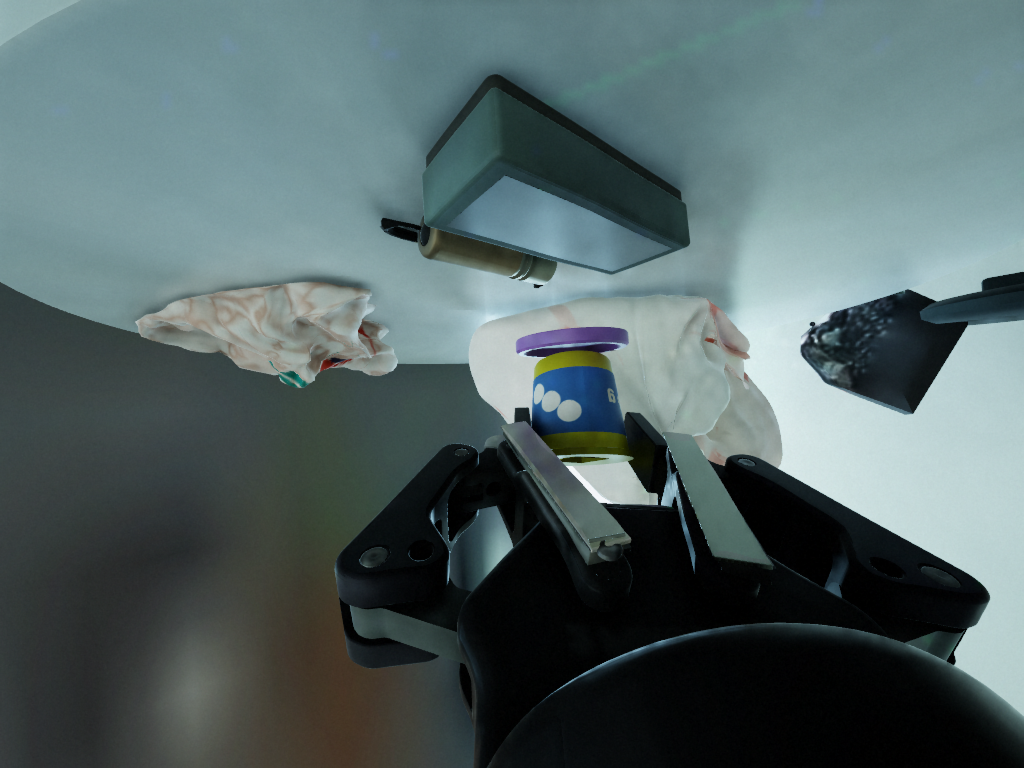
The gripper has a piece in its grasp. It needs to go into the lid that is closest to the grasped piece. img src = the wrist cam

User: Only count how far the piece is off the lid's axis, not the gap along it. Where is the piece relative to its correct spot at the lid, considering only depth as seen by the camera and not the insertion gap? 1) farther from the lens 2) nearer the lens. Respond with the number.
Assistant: 1
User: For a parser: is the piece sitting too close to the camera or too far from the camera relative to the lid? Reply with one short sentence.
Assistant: It is too far from the camera.
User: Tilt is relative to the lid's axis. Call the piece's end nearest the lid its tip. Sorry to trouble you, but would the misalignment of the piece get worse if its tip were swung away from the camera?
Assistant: Yes
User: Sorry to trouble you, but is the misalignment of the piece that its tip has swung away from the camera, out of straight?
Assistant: Yes
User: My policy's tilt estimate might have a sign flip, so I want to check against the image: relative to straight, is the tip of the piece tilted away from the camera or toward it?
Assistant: The tip is tilted away from the camera.
